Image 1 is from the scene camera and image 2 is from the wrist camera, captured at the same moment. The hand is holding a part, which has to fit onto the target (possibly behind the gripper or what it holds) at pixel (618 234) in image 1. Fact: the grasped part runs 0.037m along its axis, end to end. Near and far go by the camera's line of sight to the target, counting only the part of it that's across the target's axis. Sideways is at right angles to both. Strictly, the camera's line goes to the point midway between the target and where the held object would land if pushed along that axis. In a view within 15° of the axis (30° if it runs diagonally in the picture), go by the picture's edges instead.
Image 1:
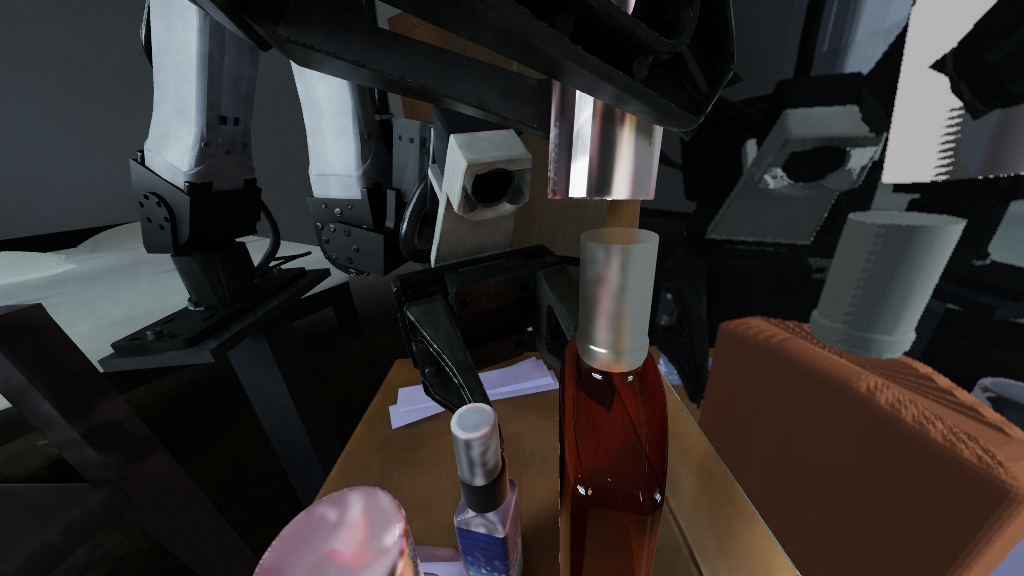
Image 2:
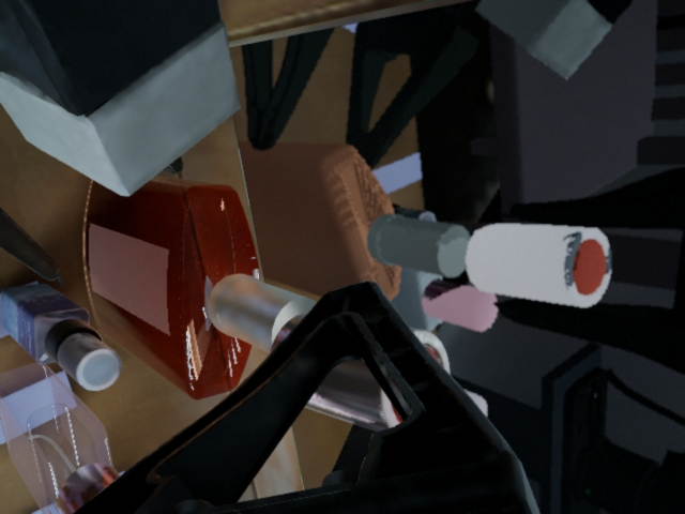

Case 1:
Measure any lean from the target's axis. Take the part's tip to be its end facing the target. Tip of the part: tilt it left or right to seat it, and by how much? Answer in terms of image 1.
Right by 2°

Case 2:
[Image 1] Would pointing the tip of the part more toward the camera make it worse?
Yes

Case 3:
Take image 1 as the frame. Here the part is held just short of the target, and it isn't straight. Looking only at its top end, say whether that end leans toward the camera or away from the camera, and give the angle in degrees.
Away from the camera, 8°

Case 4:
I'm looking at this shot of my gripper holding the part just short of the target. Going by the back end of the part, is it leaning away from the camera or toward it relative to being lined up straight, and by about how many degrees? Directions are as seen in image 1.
Away from the camera, 8°

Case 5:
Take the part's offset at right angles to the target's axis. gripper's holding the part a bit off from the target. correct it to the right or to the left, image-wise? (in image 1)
to the right

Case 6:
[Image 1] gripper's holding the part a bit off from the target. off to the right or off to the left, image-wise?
to the left

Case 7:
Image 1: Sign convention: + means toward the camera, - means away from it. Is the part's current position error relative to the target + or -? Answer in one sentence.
The error is +.

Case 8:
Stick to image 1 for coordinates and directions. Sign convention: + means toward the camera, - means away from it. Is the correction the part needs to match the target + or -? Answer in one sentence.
The correction is -.
